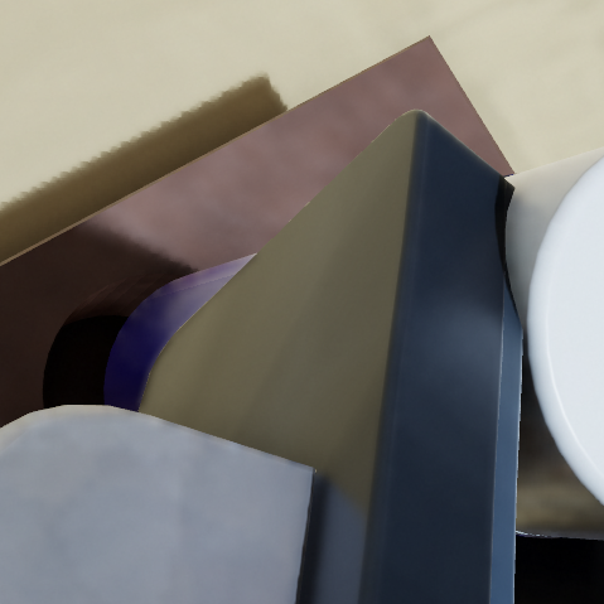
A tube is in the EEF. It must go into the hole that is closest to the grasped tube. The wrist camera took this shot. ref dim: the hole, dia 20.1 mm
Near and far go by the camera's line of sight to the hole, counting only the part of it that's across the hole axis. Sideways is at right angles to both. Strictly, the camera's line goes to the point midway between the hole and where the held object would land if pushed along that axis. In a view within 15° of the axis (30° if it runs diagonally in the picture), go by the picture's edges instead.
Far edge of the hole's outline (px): [266, 333]
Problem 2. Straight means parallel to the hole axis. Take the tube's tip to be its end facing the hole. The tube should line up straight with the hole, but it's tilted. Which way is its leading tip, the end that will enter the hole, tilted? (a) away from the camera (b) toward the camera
a
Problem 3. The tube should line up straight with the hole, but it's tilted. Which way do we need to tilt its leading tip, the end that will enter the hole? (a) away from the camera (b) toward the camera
b
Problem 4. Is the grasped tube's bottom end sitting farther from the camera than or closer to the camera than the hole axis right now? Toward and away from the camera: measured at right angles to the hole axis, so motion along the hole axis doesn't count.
Farther
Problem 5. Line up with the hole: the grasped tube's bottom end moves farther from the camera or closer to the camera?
Closer
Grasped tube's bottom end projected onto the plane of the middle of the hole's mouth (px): [200, 404]
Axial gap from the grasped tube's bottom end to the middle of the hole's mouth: 5.4 mm
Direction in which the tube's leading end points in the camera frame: [-0.46, 0.13, 0.88]
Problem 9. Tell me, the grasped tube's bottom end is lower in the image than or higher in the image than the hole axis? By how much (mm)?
2.0 mm lower
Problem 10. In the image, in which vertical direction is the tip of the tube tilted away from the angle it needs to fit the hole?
Up
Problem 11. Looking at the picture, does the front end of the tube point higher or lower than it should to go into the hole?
higher
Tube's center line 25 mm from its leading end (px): [346, 376]
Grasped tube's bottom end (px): [221, 391]
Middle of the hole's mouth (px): [168, 394]
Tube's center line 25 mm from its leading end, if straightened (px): [345, 317]
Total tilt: 9 deg
